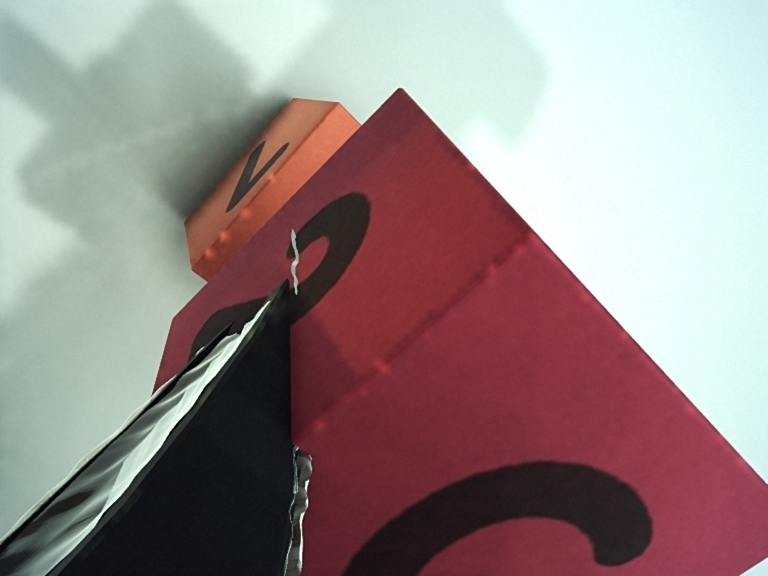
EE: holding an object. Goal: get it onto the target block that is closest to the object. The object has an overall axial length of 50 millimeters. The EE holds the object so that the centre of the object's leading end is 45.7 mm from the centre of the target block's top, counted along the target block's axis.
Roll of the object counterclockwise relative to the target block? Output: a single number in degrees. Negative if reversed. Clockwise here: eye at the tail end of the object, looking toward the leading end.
0.6
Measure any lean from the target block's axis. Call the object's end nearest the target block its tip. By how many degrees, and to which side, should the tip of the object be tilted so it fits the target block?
9.7° to the left
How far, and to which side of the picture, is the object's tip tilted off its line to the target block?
9.7° to the right
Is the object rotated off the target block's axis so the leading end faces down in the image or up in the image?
up
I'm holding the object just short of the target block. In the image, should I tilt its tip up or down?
Down
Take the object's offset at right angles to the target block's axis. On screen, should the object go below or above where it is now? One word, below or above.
below
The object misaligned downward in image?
No
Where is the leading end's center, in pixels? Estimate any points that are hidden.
[392, 305]
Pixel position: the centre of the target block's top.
[345, 255]
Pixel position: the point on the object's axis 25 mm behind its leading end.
[424, 402]
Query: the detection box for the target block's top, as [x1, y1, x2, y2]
[188, 99, 479, 389]
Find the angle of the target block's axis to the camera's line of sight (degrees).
21.5
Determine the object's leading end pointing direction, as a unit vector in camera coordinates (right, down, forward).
[-0.16, -0.48, 0.86]
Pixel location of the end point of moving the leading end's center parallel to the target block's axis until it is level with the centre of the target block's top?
[326, 241]
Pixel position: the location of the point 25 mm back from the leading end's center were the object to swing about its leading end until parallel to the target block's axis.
[458, 368]
